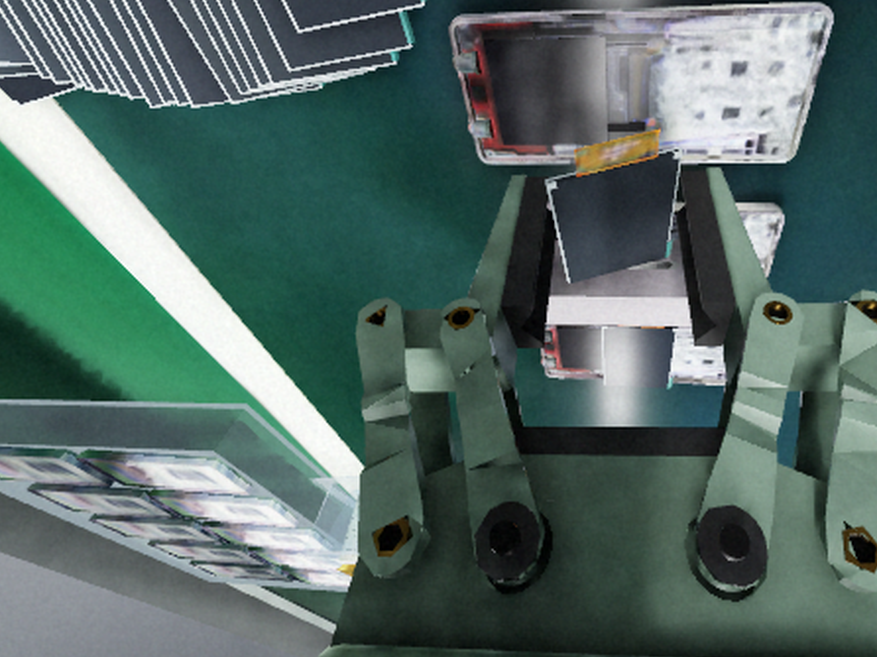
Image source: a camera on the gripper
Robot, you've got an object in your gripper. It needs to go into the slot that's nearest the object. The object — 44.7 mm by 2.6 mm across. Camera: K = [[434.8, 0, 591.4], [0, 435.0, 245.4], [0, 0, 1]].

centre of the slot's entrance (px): (618, 265)
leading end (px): (620, 268)
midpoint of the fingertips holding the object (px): (615, 195)
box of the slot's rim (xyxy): [565, 261, 672, 268]
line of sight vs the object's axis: 31 degrees
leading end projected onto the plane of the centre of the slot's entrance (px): (620, 270)
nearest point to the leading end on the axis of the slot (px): (618, 263)
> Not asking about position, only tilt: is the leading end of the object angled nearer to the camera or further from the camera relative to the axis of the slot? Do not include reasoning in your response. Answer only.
nearer
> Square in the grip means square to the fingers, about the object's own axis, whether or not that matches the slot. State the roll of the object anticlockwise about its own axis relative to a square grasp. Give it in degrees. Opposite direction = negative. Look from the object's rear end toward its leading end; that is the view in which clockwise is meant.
+16
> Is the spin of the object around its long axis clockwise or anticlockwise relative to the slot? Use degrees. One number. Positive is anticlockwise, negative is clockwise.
+18
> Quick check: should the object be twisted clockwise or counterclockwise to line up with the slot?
clockwise
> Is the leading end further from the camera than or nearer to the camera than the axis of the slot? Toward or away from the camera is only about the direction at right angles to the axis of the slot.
nearer
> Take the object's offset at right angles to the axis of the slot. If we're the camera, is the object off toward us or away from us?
toward us
